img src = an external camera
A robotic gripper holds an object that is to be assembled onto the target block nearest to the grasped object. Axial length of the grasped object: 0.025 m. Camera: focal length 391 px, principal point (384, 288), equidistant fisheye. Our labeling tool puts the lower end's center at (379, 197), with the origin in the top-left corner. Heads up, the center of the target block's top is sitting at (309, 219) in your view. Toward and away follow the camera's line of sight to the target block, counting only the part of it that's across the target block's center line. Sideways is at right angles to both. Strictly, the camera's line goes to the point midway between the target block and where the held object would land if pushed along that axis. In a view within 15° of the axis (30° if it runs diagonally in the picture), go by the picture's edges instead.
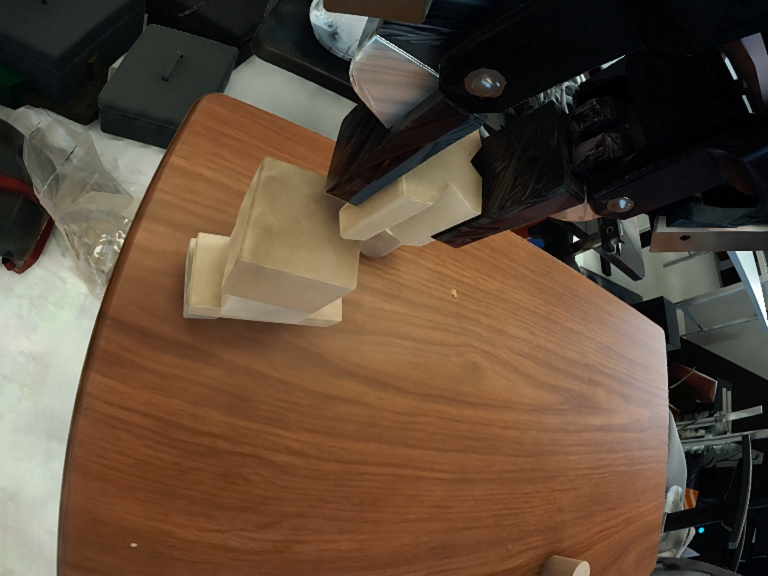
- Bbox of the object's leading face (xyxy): [335, 146, 422, 247]
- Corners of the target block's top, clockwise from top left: (264, 153), (367, 189), (357, 290), (237, 259)
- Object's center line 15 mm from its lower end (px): (416, 172)
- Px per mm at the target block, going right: 4.1
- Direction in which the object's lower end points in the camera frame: [-0.55, 0.18, 0.82]
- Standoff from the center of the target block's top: 7.2 mm
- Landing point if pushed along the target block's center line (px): (366, 209)
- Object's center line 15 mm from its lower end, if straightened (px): (414, 167)
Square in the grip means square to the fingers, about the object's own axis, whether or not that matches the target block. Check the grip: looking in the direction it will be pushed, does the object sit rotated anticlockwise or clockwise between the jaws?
It sits rotated anticlockwise between the jaws.
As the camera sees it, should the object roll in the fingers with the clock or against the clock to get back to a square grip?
with the clock
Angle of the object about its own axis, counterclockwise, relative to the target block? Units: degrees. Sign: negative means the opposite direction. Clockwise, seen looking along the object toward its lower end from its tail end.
12.7
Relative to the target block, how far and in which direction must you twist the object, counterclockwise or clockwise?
Twist it 12.7° clockwise.
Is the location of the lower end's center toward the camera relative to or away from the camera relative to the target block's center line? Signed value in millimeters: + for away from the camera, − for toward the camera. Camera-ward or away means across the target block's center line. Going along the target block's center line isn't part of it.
14.8
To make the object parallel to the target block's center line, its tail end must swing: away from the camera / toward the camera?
Away
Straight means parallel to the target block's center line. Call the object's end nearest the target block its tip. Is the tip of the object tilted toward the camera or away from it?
away
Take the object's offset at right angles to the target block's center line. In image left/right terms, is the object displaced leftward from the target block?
No
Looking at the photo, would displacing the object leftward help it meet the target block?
Yes
